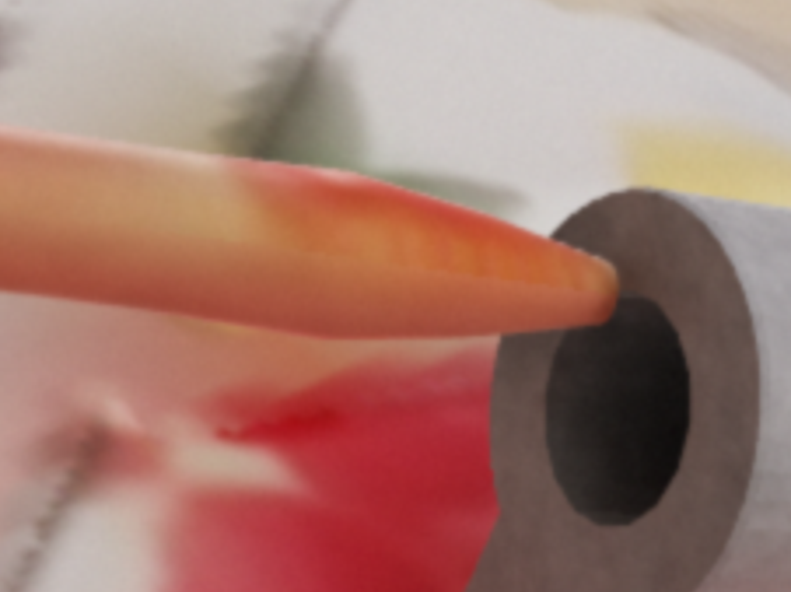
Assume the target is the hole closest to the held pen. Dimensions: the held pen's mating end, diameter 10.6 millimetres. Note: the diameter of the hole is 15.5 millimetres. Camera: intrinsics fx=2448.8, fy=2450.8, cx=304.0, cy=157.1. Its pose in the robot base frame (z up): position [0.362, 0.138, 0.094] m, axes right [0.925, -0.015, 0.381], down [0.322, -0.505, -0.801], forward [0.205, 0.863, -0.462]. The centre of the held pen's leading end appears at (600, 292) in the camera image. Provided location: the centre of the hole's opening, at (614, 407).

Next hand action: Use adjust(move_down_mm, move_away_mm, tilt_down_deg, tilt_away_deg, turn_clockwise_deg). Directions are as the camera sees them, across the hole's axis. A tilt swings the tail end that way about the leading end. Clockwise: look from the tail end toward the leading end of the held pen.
adjust(7.5, -1.1, 1, -4, 0)
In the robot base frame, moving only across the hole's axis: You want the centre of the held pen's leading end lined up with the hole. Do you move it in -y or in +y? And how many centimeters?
-y, 0.50 cm
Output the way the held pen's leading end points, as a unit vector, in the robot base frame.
[0.96, 0.29, 0.02]
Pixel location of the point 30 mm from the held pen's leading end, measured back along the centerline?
(190, 235)
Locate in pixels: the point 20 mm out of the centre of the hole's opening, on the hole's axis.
(358, 384)
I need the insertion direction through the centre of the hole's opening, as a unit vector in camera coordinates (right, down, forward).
[0.86, 0.12, 0.50]
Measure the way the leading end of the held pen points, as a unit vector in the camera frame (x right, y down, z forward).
[0.89, 0.14, 0.44]
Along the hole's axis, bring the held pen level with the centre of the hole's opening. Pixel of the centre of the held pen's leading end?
(615, 294)
